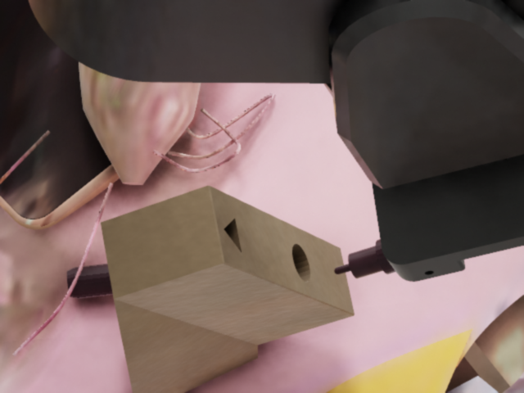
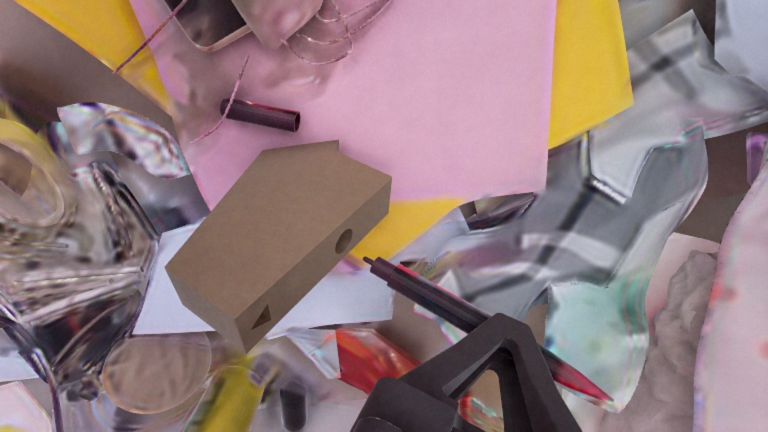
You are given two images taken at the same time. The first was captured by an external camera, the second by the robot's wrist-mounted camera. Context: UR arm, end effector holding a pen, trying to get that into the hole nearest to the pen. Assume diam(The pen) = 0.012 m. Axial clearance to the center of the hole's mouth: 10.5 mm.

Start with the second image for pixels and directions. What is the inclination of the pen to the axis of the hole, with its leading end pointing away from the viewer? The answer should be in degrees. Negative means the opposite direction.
0
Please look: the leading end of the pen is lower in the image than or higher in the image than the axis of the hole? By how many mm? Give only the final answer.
2.4 mm lower
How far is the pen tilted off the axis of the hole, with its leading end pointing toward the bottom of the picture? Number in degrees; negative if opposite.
-1
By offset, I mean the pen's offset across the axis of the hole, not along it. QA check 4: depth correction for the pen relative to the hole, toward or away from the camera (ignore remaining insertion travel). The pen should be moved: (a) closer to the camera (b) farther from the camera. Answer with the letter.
a
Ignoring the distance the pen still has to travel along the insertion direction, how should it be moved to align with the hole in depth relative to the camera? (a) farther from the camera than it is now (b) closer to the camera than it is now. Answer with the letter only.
b
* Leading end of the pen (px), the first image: [334, 271]
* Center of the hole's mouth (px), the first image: [301, 263]
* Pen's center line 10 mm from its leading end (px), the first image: [361, 263]
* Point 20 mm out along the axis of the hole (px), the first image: [354, 245]
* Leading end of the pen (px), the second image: [363, 257]
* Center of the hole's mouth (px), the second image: [344, 241]
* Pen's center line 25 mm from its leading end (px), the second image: [407, 282]
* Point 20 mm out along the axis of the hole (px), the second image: [378, 260]
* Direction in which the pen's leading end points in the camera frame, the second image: [-0.83, -0.43, 0.36]
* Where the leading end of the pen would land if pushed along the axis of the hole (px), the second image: [345, 248]
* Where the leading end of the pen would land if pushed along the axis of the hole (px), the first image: [306, 280]
